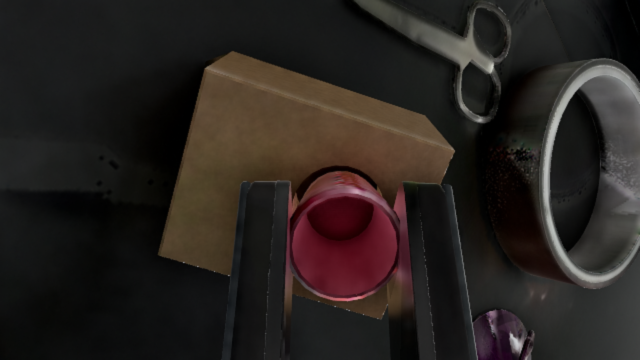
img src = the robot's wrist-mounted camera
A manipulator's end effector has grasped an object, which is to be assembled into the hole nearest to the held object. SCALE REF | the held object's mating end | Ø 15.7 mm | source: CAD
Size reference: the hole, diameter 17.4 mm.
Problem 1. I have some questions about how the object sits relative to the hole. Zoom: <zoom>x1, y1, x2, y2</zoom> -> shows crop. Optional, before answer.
<zoom>280, 90, 480, 290</zoom>
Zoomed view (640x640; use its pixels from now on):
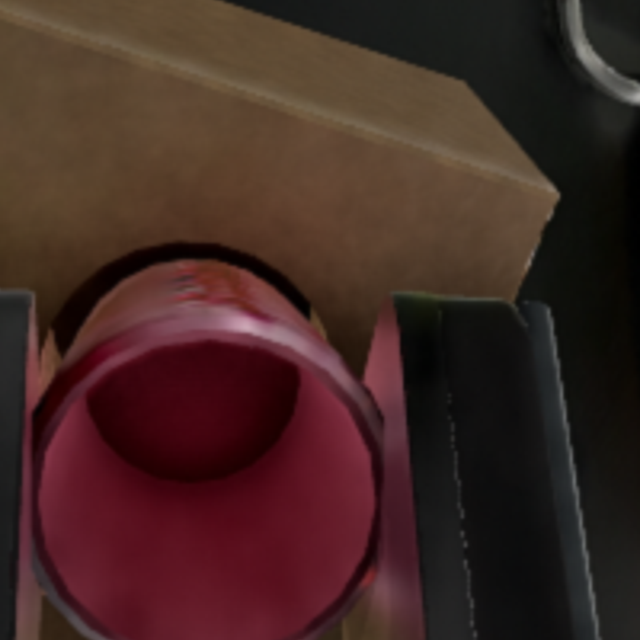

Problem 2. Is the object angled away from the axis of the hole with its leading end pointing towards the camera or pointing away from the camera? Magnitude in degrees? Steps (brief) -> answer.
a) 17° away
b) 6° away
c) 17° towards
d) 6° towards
If it were straight, the object would be seen about 23° from end-on
It's seen about 17° from end-on
Its rear end leans 23 - 17 = 6° towards the camera, so its leading end points away from the camera
Answer: b

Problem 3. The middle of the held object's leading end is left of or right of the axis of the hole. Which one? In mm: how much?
Right, 0.4 mm

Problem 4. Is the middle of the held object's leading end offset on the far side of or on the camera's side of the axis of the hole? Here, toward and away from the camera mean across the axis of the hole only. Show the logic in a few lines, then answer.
Leading end at (191, 370), hole at (185, 381)
Gap along the axis ≈ 5.3 mm
Pushed straight in, it lands at (188, 336)
Its miss has a component of 44.3 px towards the camera
Scale that way ≈ 15.65 px/mm
Offset = 44.3 / 15.65 = 2.8 mm
Answer: Camera's side

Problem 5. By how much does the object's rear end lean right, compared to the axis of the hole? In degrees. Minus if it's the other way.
+1

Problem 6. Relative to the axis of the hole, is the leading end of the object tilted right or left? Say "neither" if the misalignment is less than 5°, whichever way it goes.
neither
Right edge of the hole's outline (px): (333, 370)
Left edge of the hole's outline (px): (38, 391)
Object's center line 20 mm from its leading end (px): (207, 500)
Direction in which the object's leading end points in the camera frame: [0.00, -0.24, 0.97]
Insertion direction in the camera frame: [0.01, -0.34, 0.94]
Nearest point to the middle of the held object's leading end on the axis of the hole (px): (187, 417)
